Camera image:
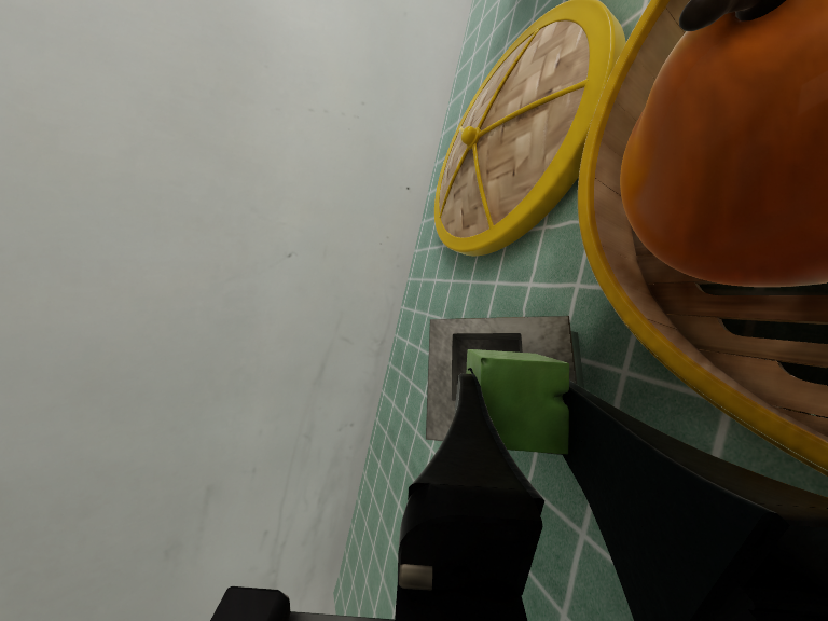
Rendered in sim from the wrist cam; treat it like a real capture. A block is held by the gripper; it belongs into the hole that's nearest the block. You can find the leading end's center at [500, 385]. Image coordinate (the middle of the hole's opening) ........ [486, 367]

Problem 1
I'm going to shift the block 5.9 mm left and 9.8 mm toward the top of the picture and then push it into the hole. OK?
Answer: Not yet. Tilt the block's tail end 16.2° left and 14.4° toward the top of the picture, pivoting on its leading end. Roll it 2.6° counterclockwise, as seen from its tail end. Then make that move, and guide it straight in.
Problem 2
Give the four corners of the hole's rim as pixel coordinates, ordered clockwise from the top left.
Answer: [452, 333], [522, 332], [526, 406], [451, 401]
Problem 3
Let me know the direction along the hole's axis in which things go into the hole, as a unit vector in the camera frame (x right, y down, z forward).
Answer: [0.30, 0.28, 0.91]
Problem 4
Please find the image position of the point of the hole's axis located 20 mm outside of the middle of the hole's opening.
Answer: [484, 363]
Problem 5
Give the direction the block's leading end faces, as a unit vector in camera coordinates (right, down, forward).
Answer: [0.01, 0.05, 1.00]
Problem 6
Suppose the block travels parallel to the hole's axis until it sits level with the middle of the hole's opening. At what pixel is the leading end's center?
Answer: [500, 386]
